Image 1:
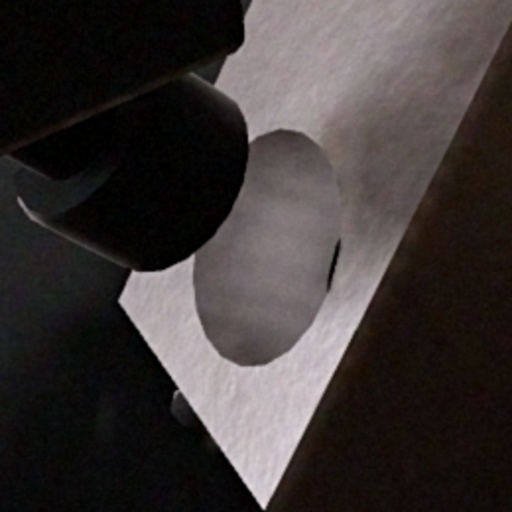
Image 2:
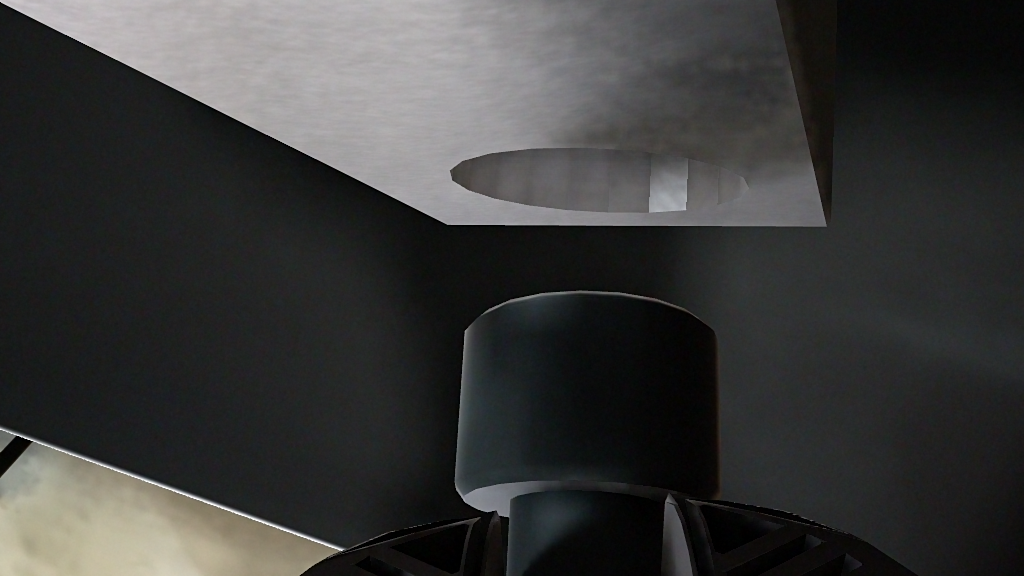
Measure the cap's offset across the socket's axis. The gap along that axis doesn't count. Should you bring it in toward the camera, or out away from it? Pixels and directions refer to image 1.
Out away from it

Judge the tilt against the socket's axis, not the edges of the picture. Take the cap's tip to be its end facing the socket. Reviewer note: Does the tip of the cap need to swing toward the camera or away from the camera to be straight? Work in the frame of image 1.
The tip needs to swing 9° toward the camera.

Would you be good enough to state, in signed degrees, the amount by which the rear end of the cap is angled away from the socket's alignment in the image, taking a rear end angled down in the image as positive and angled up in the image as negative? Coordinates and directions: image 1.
-11°

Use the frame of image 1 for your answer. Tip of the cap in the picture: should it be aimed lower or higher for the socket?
higher

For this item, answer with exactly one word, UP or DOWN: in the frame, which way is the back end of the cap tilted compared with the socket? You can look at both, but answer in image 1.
UP

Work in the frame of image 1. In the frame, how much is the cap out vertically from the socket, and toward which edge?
4.2 mm, toward the top edge
